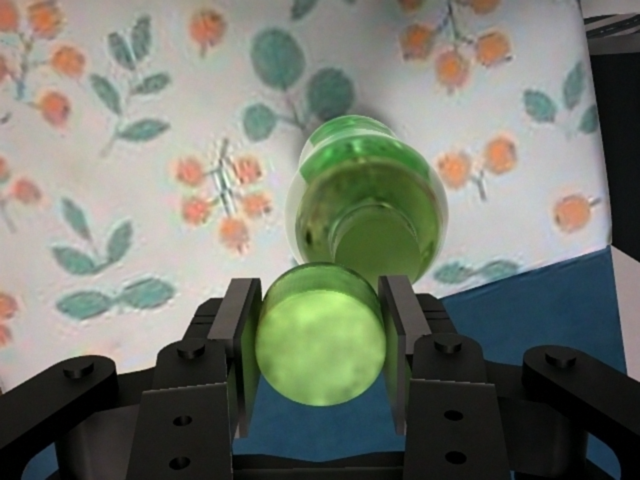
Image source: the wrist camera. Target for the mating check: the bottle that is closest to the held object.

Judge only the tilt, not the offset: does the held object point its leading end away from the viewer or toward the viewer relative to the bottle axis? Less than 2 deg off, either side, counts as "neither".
toward
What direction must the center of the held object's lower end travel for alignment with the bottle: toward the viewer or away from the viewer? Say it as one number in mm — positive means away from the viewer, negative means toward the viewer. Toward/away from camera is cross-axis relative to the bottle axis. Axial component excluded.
-4
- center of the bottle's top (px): [377, 260]
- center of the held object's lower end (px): [321, 318]
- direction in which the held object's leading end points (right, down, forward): [0.01, -0.31, 0.95]
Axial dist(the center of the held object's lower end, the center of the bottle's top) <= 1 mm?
no
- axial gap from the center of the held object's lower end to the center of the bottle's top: 31 mm
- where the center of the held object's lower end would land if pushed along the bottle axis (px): [322, 278]
